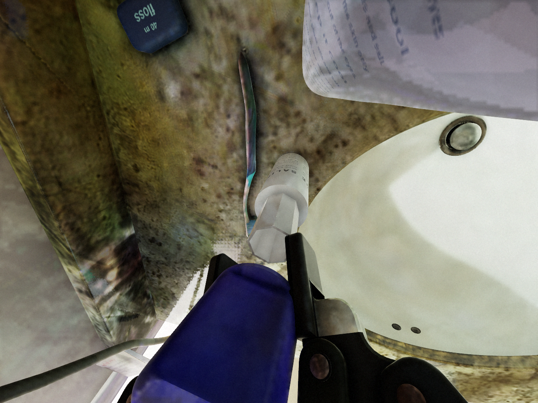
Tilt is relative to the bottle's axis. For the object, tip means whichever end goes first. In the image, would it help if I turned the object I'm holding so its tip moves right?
No

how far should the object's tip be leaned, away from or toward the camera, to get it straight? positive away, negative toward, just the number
-13°

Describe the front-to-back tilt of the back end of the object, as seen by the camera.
Leaning toward the camera

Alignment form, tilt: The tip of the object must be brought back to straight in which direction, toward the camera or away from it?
The tip must be brought back 13° toward the camera.

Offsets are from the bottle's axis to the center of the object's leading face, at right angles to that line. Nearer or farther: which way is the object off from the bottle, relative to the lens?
Farther
